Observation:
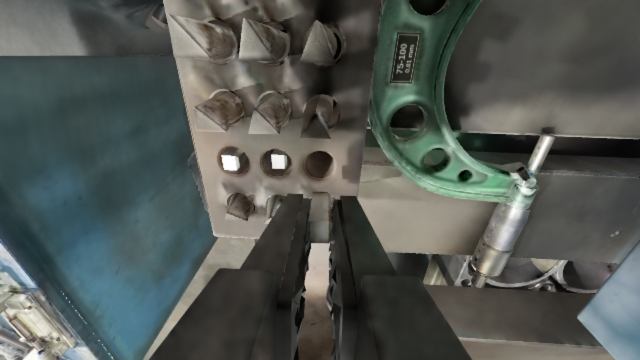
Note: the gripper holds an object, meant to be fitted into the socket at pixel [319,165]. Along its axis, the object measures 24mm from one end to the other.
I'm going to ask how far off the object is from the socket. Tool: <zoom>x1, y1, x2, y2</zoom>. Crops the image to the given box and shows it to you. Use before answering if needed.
<zoom>220, 100, 380, 260</zoom>
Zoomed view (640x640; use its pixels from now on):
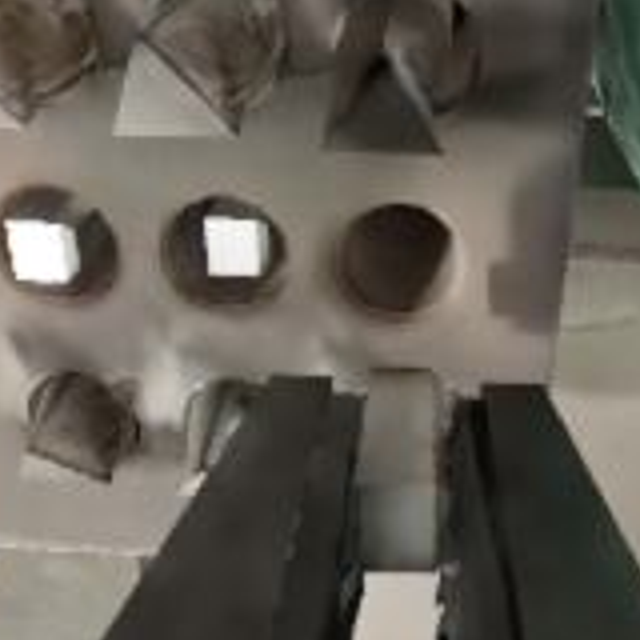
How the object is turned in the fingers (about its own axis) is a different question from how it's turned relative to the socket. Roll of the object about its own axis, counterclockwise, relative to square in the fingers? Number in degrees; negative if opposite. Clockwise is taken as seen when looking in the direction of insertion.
2
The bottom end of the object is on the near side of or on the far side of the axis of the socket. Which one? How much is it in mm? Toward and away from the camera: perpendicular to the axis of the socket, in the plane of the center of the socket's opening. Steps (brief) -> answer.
Leading end at (406, 400), socket at (398, 262)
Gap along the axis ≈ 15.8 mm
Pushed straight in, it lands at (413, 316)
Its miss has a component of 52.0 px to the far side
Scale that way ≈ 9.14 px/mm
Offset = 52.0 / 9.14 = 5.7 mm
So: Far side, 5.7 mm
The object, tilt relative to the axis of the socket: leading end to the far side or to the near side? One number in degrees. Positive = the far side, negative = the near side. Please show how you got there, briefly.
If it were straight, the object would be seen about 32° from end-on
It's seen about 20° from end-on
Its tail end leans 32 - 20 = 12° to the near side, so its leading end points to the far side
So: 12
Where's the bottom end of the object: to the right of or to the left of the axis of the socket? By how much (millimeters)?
Right, 1.9 mm
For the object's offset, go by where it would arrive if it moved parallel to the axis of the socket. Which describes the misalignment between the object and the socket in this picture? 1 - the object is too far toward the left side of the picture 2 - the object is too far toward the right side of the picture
2
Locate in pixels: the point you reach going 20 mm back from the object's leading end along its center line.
(402, 504)
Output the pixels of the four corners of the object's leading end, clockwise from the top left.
(371, 367), (442, 367), (441, 433), (371, 433)
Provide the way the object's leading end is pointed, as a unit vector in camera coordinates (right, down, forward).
[0.02, -0.26, 0.97]
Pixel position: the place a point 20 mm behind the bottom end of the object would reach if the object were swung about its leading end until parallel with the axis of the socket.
(394, 560)
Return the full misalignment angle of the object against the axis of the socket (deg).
13 degrees
